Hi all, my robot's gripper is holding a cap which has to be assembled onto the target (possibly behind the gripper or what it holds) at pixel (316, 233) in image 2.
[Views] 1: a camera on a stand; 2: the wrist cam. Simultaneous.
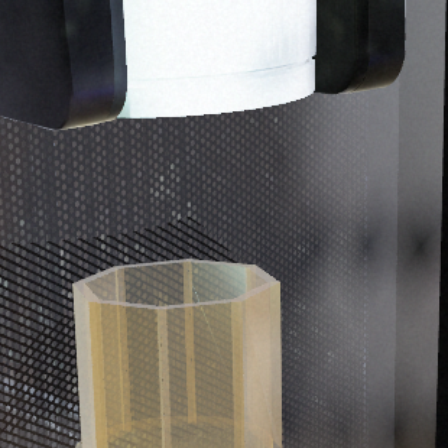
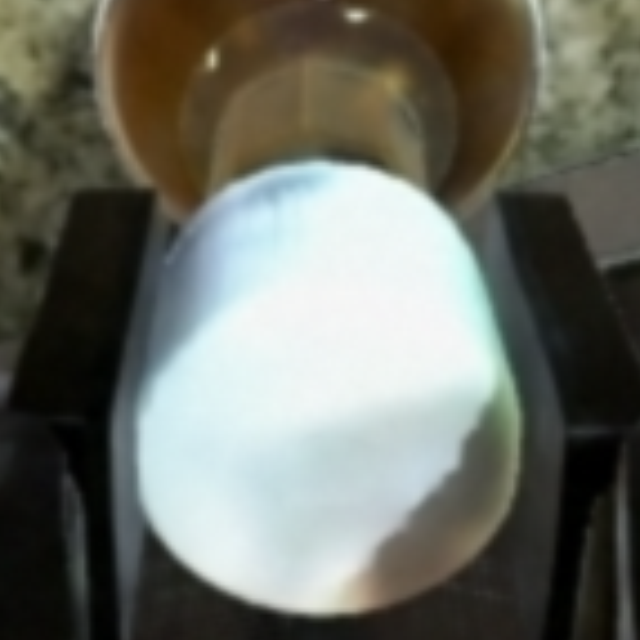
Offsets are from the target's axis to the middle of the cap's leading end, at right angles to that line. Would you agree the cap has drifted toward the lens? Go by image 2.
Yes
